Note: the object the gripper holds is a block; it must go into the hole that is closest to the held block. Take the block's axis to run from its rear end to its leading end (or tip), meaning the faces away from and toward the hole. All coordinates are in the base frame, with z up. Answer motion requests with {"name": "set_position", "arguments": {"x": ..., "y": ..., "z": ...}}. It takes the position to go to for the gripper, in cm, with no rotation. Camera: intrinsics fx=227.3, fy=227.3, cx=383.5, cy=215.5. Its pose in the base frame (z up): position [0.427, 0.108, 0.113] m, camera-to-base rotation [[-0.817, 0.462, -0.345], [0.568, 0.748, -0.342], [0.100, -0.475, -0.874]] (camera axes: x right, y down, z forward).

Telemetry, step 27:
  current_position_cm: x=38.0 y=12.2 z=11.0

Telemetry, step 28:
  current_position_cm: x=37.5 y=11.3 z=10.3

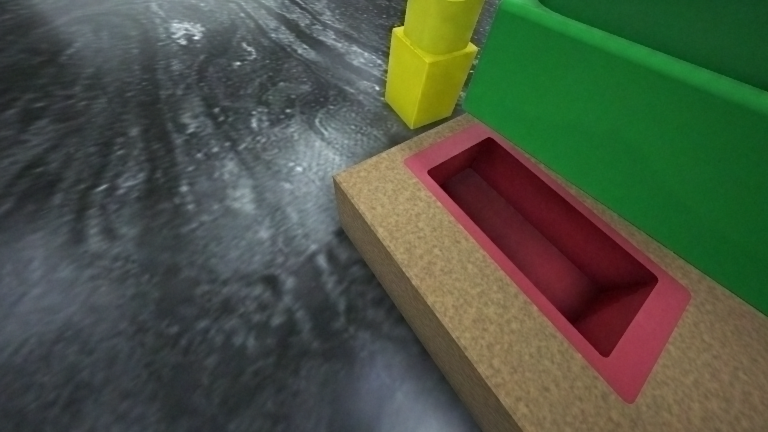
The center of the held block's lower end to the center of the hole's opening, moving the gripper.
{"name": "set_position", "arguments": {"x": 37.4, "y": 11.2, "z": 7.5}}
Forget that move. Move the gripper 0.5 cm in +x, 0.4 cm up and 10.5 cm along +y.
{"name": "set_position", "arguments": {"x": 38.0, "y": 21.8, "z": 10.7}}
